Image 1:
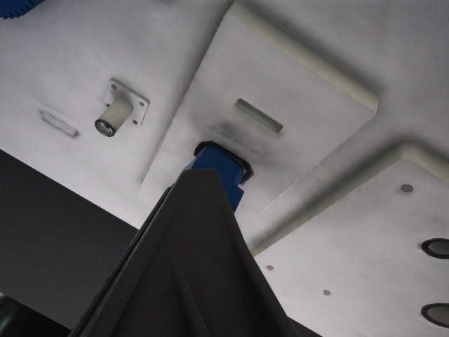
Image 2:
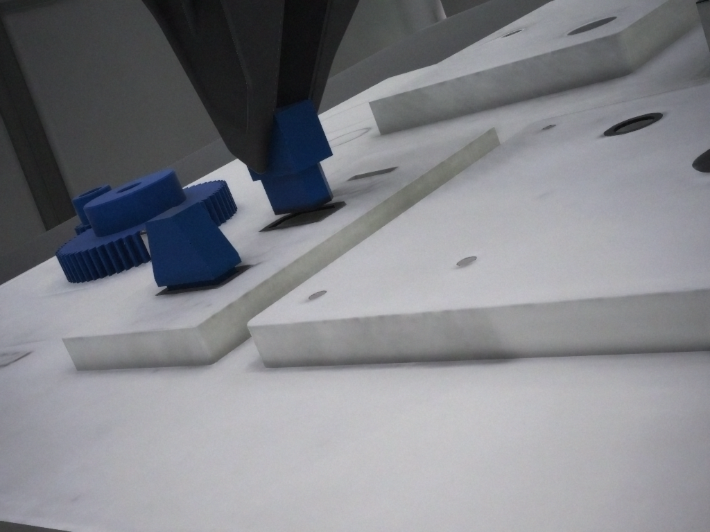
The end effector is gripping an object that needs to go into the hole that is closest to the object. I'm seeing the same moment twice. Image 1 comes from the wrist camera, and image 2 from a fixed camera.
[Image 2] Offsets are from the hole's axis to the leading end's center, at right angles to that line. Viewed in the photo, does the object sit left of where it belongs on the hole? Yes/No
No
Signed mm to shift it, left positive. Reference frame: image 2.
1.5 mm
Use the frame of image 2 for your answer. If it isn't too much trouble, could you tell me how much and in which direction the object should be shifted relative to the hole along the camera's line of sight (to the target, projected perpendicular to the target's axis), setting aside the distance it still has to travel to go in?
2.1 mm toward the camera
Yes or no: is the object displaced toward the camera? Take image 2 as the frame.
No
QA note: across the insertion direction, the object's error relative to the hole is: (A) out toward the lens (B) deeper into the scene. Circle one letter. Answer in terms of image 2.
B
